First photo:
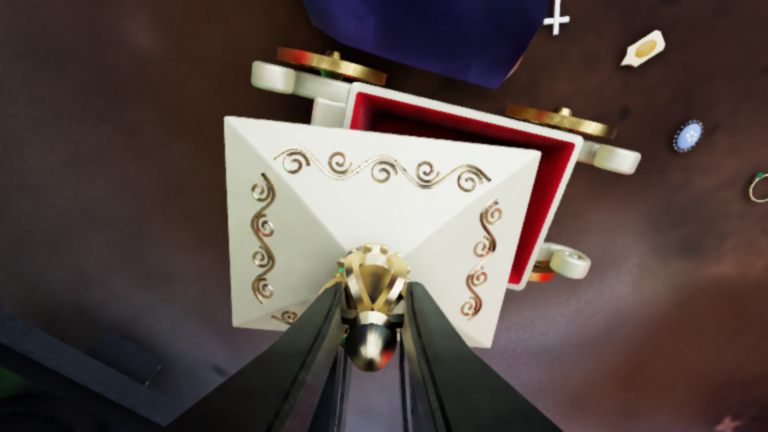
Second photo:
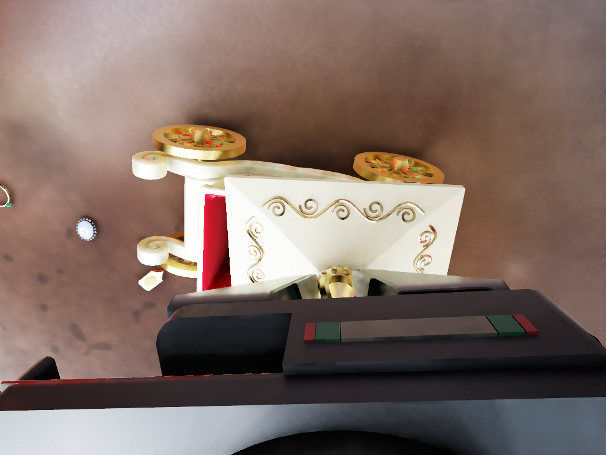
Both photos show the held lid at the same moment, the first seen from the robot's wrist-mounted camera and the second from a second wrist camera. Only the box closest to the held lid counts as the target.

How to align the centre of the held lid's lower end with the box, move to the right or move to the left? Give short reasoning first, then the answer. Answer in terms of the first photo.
Leading end at (374, 243), box at (445, 197)
Gap along the axis ≈ 20.0 mm
Pushed straight on, it lands at (375, 223)
Its miss has a component of 74.2 px to the left
Scale that way ≈ 2.51 px/mm
Offset = 74.2 / 2.51 = 29.6 mm
So: Right
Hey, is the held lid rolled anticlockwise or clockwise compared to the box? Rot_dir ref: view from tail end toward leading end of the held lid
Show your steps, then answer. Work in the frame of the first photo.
Across its leading end, its midline runs from (232, 229) to (510, 256)
Matched to the box, that would run from (232, 213) to (505, 270)
So it's rolled about 7° anticlockwise
So: Anticlockwise
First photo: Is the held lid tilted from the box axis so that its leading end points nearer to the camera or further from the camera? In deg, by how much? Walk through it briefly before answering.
If it were straight, the held lid would be seen about 24° from end-on
It's seen about 24° from end-on
Its tail end leans 24 - 24 = 0°
So: 0 degrees
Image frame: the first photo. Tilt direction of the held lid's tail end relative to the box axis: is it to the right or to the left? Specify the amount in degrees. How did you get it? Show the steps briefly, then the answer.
Leading end at (374, 243)
50 mm back along its center line: (370, 338)
If it were straight, that would be at (367, 335)
The difference has a component of 2.5 px to the right
At about 4.58 px/mm, that's 2.5 / 4.58 = 0.5 mm
Its tail end leans asin(0.5 / 50) = 1° that way, so its leading end points to the left
So: Right, 1 degree
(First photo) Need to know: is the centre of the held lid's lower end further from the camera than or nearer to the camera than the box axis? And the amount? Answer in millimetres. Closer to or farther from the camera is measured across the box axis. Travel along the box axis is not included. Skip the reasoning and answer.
Further, 4.4 mm
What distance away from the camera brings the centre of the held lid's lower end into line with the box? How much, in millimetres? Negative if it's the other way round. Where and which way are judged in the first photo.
-4.4
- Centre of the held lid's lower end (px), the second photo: (337, 258)
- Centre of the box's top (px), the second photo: (283, 259)
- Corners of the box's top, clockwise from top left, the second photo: (199, 185), (384, 213), (355, 323), (196, 299)
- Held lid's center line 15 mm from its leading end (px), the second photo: (337, 277)
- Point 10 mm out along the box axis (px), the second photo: (281, 270)
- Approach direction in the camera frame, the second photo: [0.05, -0.45, 0.89]
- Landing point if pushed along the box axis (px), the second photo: (336, 238)
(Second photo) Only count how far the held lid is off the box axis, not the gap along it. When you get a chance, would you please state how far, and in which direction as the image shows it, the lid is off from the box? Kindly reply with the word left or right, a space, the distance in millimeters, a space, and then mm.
right 26.0 mm
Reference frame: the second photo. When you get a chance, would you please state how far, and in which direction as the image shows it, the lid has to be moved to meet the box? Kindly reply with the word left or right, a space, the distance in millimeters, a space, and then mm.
left 26.0 mm
